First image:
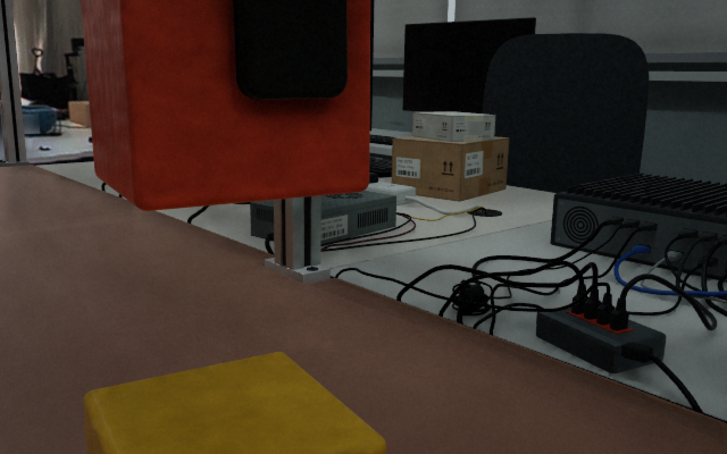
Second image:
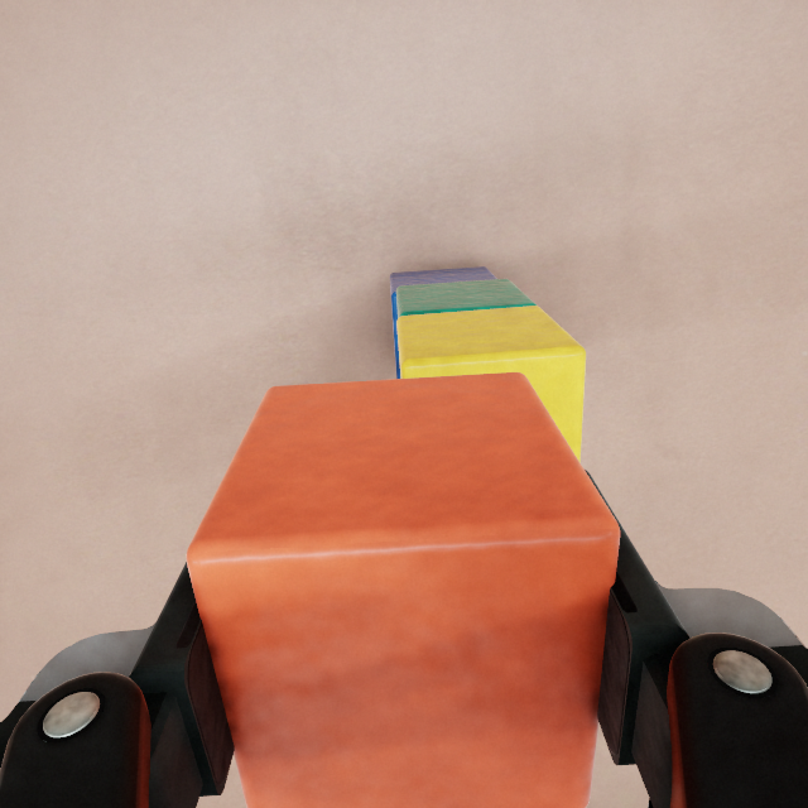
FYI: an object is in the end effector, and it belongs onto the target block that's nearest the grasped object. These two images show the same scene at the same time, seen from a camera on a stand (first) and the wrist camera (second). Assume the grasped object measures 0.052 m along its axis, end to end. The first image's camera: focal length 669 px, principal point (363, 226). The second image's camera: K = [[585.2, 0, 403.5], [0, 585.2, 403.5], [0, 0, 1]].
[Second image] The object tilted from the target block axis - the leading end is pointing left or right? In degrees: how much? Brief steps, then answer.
Leading end at (402, 489)
50 mm back along its center line: (412, 692)
If it were straight, that would be at (416, 689)
The difference has a component of 4.4 px left
At about 7.62 px/mm, that's 4.4 / 7.62 = 0.6 mm
Its back end leans asin(0.6 / 50) = 1° that way, so its leading end points right
Answer: 1° right
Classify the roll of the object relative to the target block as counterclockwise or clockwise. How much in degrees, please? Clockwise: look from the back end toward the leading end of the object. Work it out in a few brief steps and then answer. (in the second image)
Across its leading end, its midline runs from (284, 496) to (521, 482)
Matched to the target block, that would run from (284, 497) to (521, 480)
So it's rolled about 1° clockwise
Answer: 1° clockwise
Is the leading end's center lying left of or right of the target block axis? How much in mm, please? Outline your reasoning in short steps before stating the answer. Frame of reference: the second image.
Leading end at (402, 489), target block at (495, 436)
Gap along the axis ≈ 42.5 mm
Pushed straight on, it lands at (397, 409)
Its miss has a component of 88.5 px left
Scale that way ≈ 3.59 px/mm
Offset = 88.5 / 3.59 = 24.7 mm
Answer: 24.7 mm left
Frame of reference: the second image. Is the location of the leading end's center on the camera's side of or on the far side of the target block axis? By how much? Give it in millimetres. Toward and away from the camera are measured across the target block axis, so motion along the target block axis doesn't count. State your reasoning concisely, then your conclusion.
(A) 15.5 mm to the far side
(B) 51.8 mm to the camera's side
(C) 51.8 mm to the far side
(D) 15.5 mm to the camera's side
The second image: leading end at (402, 489), target block at (495, 436)
The first image: leading end at (225, 185), target block at (226, 411)
Let g be the gap along the axis, d the offset away from the second image's camera, and s the offset to the right in the second image
s ≈ -24.7 mm
In the second image it looks 3.0 mm out along the axis: 0.47 g + 0.87 d + 0.14 s = 3.0
In the first image it looks 51.2 mm out along the axis: 0.89 g - 0.23 d - 0.4 s = 51.2
Solving: g = 42.4 mm, d = -15.5 mm
Answer: D
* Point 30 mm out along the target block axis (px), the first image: (221, 272)
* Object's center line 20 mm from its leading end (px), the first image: (222, 99)
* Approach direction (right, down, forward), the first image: [-0.02, 0.98, 0.22]
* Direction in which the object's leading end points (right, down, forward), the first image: [0.00, 0.98, 0.21]
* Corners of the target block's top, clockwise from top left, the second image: (401, 363), (587, 348), (579, 502), (413, 515)
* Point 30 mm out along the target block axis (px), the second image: (518, 492)
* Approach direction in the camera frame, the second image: [-0.04, -0.39, 0.92]
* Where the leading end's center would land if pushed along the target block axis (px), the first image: (230, 354)
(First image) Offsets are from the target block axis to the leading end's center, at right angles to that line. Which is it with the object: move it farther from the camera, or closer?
Move it closer to the camera, 29.2 mm.
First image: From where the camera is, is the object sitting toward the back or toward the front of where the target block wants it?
back
